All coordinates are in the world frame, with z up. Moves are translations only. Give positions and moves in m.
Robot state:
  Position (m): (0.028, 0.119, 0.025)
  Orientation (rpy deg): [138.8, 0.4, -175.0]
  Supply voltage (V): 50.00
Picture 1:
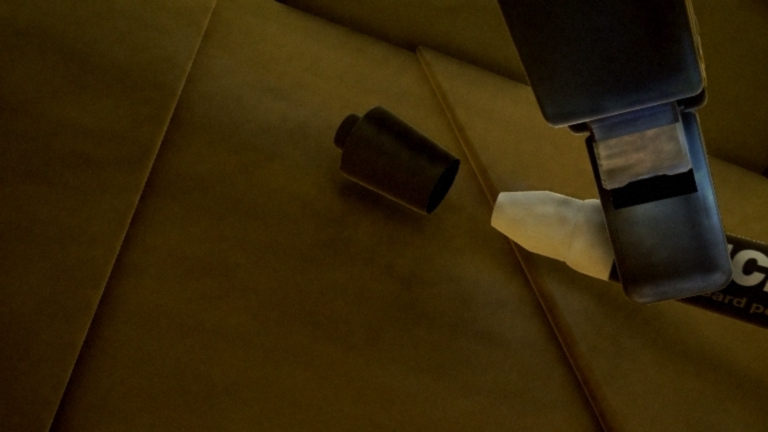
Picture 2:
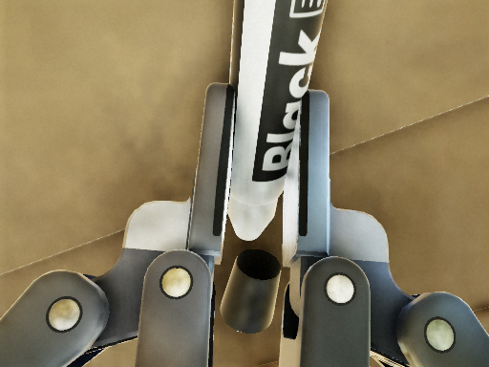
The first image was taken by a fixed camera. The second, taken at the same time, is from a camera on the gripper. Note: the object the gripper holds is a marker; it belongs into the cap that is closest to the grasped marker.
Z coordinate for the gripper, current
0.025
